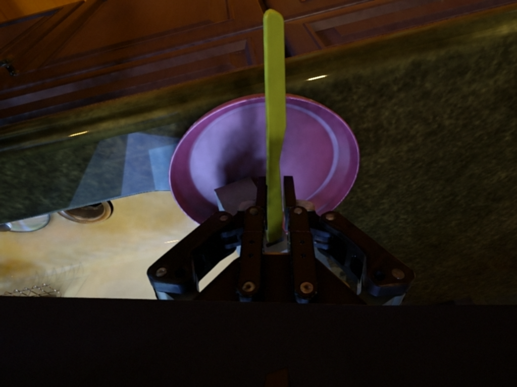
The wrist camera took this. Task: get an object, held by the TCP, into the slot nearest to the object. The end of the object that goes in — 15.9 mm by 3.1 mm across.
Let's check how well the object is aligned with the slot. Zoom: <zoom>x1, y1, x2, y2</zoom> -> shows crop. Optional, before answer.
<zoom>240, 170, 340, 270</zoom>
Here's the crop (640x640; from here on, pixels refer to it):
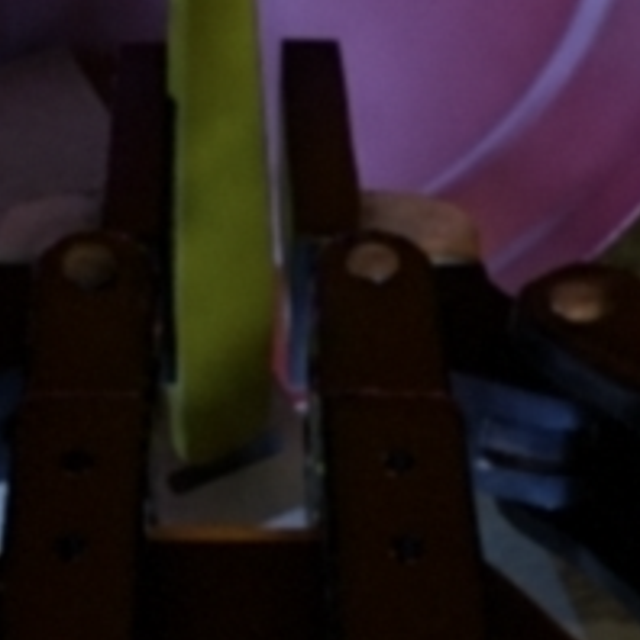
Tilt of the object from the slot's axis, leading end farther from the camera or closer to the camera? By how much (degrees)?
closer, 7°
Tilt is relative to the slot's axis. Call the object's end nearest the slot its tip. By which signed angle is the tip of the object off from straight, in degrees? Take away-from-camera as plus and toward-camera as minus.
-7°
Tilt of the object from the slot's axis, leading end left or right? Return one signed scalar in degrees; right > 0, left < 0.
-1
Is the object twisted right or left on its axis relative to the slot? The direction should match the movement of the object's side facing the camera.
right
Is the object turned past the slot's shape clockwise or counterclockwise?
counterclockwise
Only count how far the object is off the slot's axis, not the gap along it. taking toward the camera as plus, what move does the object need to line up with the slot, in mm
+2 mm
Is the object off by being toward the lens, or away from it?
Away from the lens, 2 mm.
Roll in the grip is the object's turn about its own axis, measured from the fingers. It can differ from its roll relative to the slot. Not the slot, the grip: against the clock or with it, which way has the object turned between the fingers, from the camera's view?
against
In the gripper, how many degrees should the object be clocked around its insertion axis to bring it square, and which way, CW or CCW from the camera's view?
34° CW
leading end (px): (223, 449)
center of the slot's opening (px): (225, 463)
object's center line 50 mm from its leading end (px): (219, 165)
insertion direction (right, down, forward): [0.06, 0.68, 0.73]
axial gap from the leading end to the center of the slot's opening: 1 mm
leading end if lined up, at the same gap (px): (225, 459)
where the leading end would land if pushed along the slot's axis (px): (223, 452)
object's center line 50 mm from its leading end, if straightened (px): (212, 201)
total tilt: 7°
